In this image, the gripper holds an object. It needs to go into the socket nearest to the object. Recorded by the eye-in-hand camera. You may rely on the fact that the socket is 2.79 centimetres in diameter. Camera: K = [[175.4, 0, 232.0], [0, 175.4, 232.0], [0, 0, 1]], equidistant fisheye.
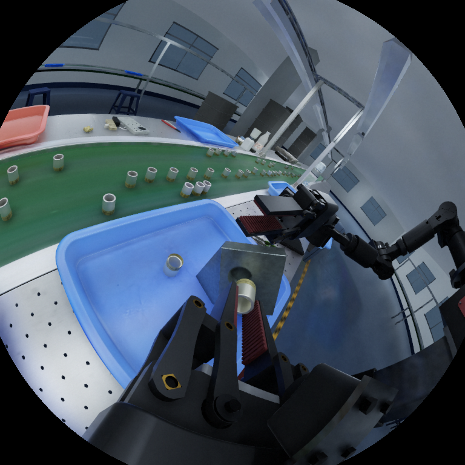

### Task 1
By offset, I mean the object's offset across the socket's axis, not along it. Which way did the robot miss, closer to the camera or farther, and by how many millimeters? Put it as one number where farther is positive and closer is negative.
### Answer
+2.1 mm
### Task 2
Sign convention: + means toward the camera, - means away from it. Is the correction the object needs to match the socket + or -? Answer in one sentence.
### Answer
The correction is +.
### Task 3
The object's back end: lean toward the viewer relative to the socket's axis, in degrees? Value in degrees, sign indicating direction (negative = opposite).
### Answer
-0.2
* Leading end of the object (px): (244, 288)
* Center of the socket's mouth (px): (239, 277)
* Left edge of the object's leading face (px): (234, 285)
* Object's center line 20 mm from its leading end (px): (242, 298)
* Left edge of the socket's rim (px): (227, 275)
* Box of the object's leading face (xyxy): [234, 278, 255, 297]
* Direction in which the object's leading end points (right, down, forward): [0.17, -0.24, 0.96]
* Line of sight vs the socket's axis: 29.1°
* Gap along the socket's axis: 15.9 mm
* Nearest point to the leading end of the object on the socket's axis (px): (237, 284)
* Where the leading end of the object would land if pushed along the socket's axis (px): (246, 280)
